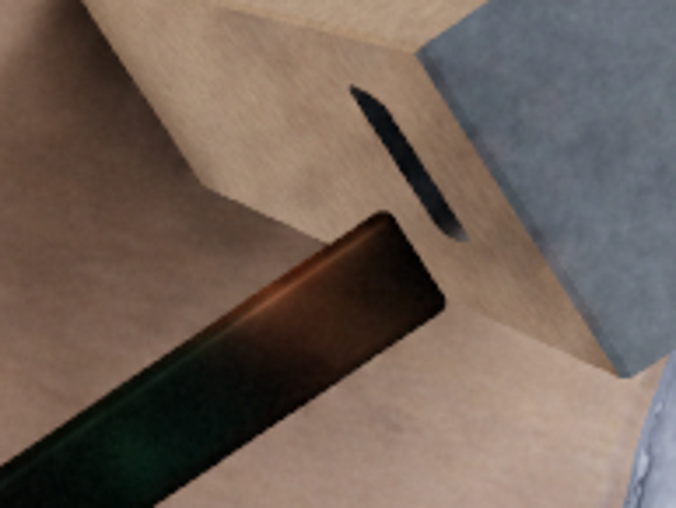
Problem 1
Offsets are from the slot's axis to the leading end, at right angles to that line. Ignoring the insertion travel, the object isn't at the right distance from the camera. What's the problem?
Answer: It's too close to the camera.
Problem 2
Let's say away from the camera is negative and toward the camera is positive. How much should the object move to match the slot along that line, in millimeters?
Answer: -3 mm
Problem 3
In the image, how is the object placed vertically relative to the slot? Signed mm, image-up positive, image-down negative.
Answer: -5 mm
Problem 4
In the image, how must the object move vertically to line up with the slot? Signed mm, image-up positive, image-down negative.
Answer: +5 mm
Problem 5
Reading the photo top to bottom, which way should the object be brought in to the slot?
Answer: Toward the top
